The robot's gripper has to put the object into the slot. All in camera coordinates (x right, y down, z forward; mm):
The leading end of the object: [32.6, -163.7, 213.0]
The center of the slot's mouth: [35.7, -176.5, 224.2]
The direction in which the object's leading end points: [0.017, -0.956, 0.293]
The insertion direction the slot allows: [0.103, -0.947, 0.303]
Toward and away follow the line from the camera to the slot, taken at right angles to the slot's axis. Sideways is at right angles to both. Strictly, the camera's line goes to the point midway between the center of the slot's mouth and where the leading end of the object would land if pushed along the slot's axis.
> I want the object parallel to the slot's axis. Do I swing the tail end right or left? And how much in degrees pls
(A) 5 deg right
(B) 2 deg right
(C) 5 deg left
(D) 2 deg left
C
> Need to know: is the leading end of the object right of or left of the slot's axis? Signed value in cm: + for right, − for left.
-0.11
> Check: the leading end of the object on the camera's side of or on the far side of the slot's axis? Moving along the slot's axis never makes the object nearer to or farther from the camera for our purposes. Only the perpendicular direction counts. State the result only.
camera's side
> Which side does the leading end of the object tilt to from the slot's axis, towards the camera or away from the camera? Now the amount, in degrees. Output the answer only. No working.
towards, 1 deg
